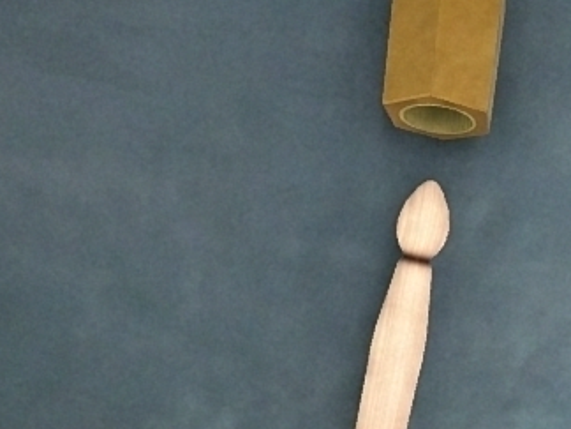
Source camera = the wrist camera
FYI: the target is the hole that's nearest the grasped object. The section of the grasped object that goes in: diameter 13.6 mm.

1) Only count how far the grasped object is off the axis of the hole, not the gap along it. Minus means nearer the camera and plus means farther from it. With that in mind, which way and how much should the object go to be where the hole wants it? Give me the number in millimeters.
+7.5 mm
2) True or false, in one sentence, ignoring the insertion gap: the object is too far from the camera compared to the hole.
False, it is not too far from the camera.
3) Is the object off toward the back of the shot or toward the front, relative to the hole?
Toward the front
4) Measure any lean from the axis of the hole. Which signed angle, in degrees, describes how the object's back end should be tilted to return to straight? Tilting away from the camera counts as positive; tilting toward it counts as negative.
-10°
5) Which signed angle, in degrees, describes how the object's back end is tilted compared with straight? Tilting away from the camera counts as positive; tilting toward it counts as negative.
+10°
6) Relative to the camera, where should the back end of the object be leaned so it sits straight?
Toward the camera
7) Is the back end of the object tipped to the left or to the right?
left
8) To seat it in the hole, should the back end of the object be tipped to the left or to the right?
right
